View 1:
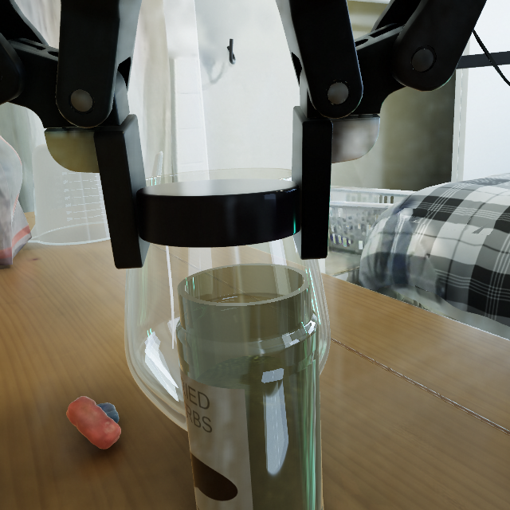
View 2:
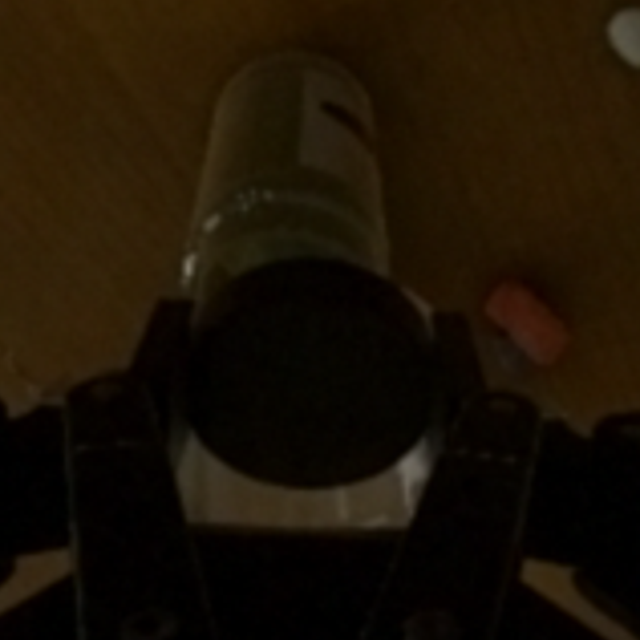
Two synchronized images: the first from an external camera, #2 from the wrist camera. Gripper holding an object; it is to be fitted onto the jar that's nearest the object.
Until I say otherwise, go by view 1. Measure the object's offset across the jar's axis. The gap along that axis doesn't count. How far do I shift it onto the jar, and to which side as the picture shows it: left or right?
5.5 mm to the right

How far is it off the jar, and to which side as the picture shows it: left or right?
5.5 mm to the left

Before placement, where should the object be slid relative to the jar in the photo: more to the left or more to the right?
It should be slid more to the right.

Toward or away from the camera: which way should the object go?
Away from the camera
